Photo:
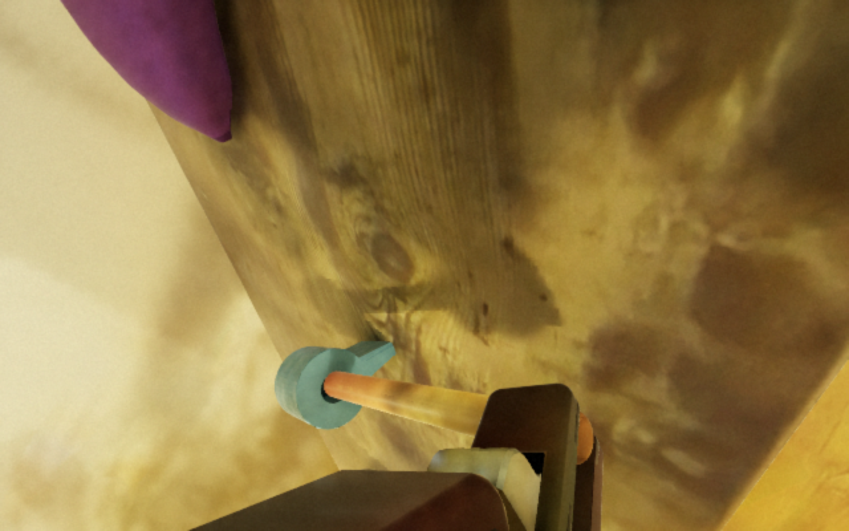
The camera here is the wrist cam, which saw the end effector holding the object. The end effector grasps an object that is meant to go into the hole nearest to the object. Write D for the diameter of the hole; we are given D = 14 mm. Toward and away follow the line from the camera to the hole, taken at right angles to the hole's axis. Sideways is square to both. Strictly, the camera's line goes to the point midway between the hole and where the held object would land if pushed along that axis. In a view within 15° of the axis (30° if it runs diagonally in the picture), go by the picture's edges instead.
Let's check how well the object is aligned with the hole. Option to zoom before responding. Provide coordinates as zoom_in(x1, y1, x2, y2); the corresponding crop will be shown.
zoom_in(300, 310, 440, 450)
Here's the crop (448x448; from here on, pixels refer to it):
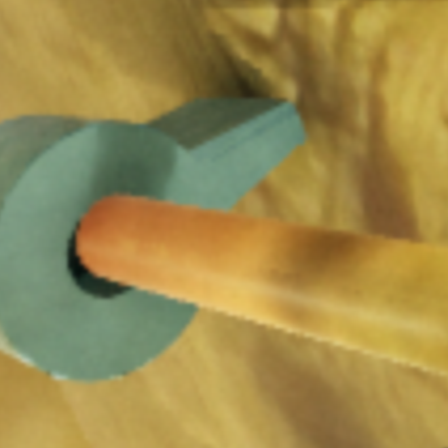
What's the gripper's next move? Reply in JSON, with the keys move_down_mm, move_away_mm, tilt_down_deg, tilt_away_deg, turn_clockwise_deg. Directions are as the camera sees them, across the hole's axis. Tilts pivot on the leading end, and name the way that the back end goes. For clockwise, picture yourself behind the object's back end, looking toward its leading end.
{"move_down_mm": 1.9, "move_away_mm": 1.4, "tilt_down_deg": 1, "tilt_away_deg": -1, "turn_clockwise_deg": 0}
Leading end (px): (107, 234)
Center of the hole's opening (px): (111, 249)
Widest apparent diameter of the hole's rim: 100 px
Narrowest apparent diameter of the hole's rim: 83 px
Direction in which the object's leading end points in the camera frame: [-0.63, 0.14, 0.76]
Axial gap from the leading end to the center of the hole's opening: 0.1 mm
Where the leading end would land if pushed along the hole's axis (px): (107, 234)
